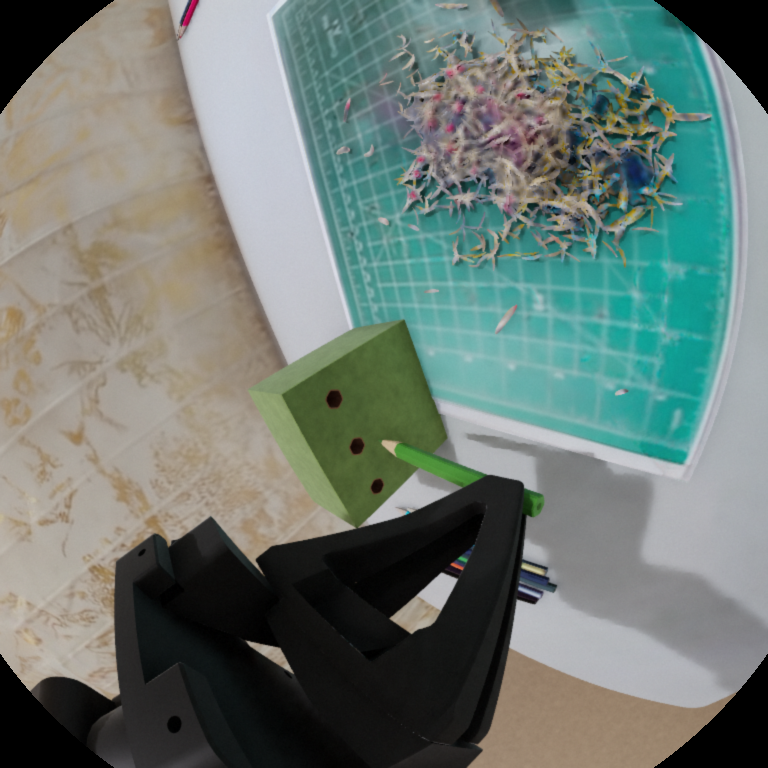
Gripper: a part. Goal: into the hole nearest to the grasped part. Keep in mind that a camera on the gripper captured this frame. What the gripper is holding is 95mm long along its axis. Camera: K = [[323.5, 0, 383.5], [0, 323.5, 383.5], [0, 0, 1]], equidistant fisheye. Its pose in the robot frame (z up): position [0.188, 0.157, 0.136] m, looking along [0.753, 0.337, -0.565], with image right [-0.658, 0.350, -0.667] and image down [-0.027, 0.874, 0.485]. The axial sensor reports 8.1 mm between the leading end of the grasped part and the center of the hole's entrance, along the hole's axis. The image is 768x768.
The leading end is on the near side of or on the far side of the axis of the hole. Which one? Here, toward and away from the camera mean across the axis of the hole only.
Far side
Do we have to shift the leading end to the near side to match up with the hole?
Yes
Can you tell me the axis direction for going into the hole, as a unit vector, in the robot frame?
[1.00, 0.00, 0.00]
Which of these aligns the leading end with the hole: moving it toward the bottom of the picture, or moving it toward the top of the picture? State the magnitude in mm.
Down, 6.1 mm
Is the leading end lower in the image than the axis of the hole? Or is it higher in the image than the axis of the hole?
Higher
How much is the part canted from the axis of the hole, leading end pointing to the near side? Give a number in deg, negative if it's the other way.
-7
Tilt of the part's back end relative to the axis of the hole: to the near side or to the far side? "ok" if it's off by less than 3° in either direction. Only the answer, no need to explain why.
Near side
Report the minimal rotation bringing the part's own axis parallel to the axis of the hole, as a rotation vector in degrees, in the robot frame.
[0, -9, -1]
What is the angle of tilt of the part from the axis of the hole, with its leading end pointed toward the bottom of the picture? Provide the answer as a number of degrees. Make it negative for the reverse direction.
-6
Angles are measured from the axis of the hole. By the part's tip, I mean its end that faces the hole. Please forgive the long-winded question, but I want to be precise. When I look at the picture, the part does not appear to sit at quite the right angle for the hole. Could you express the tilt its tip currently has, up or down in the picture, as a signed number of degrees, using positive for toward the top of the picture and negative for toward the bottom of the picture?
+6°
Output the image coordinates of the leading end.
(378, 440)
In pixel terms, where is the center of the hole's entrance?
(357, 446)
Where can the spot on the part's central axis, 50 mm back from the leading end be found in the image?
(443, 468)
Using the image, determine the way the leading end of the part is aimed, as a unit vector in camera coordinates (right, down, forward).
[-0.54, -0.09, 0.84]
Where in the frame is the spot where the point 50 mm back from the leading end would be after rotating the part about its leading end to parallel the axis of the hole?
(455, 457)
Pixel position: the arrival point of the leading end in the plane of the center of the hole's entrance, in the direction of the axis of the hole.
(369, 437)
